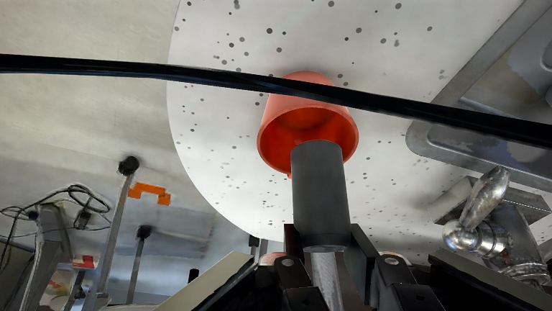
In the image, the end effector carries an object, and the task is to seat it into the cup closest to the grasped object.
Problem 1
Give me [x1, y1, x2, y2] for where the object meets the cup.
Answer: [180, 10, 450, 280]
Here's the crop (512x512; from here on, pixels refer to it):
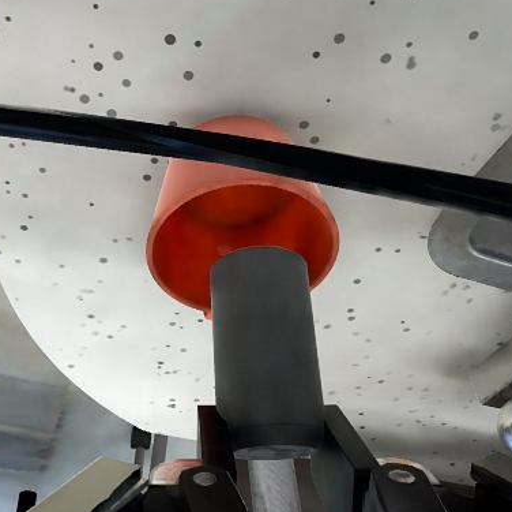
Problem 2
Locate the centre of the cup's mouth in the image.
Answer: (242,255)
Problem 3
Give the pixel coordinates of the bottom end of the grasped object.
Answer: (257,264)
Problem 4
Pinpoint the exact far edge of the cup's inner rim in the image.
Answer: (249,311)
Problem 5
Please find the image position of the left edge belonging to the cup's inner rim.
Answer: (153,266)
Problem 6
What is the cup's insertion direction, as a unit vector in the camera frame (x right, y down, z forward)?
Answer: [-0.01, -0.74, 0.67]
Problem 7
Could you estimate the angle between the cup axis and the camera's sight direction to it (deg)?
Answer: 46°
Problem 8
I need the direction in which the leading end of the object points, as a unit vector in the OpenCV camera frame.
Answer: [-0.02, -0.90, 0.43]
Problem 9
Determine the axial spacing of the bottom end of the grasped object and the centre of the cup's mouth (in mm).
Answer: 4.9 mm
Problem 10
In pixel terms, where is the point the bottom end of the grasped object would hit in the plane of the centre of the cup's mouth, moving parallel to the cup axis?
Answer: (255,252)
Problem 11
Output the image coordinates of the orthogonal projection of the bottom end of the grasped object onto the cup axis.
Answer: (243,267)
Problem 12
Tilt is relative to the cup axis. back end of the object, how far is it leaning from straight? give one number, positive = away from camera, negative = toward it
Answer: +16°
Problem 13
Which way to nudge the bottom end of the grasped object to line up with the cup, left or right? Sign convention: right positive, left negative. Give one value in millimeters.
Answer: -4.1
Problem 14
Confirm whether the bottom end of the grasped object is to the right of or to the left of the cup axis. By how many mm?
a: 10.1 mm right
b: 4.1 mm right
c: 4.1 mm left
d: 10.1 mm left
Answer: b
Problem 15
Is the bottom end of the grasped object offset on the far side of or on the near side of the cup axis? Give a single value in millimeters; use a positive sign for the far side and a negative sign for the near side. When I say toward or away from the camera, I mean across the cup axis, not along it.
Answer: -0.6
